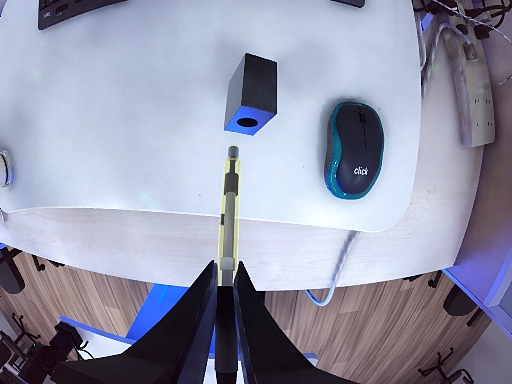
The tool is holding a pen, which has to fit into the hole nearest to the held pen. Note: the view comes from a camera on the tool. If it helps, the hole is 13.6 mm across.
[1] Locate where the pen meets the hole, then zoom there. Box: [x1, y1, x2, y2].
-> [180, 100, 290, 210]
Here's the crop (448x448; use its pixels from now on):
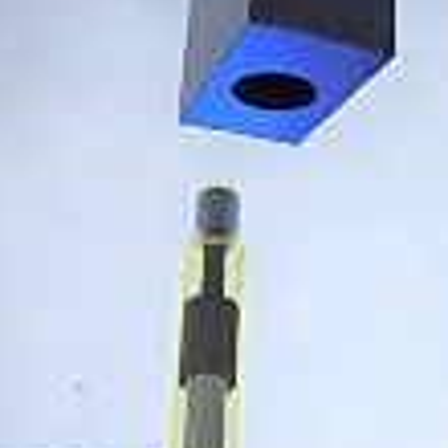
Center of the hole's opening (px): [274, 92]
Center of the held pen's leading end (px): [218, 192]
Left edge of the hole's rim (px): [230, 89]
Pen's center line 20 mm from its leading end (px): [211, 309]
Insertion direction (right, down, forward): [0.04, -0.99, 0.15]
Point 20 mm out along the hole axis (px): [267, 210]
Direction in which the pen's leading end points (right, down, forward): [0.00, -0.89, 0.45]
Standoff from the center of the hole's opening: 19.2 mm
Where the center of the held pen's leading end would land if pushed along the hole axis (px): [227, 76]

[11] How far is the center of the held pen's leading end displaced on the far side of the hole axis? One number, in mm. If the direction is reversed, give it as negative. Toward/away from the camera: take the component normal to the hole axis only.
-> -4.5

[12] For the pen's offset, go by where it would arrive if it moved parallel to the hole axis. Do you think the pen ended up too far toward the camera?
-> Yes

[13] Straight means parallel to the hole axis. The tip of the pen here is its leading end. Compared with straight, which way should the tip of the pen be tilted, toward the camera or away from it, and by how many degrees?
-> Toward the camera, 18.1°

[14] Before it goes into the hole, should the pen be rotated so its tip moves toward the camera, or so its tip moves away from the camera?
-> It should be rotated so its tip moves toward the camera.
